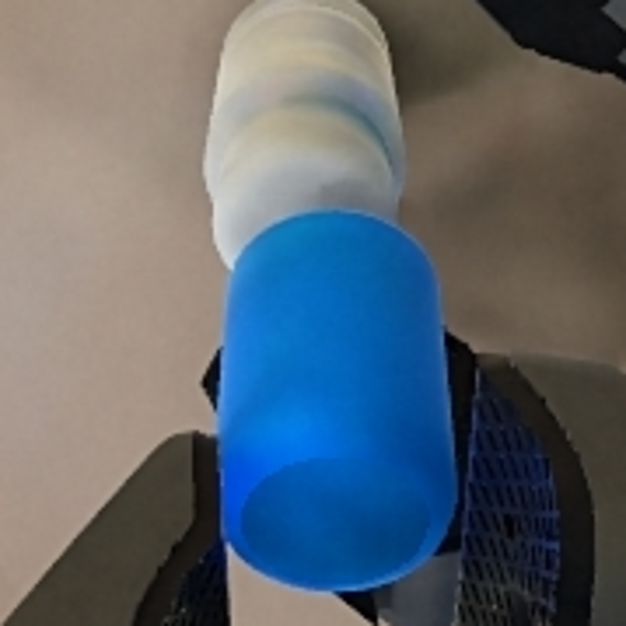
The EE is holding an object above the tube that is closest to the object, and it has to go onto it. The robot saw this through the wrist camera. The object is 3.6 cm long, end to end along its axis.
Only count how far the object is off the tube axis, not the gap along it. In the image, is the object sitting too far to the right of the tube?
Yes
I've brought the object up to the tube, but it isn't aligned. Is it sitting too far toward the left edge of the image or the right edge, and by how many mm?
The right edge, 3.0 mm
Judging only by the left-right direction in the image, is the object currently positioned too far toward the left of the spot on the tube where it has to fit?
No
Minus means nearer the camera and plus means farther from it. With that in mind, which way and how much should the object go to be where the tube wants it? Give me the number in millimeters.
-6.5 mm
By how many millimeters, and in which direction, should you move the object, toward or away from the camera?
6.5 mm toward the camera
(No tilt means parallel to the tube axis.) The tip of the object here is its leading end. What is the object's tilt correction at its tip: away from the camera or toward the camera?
The tip needs 8° away from the camera.
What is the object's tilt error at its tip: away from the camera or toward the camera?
The tip is off by 8° toward the camera.
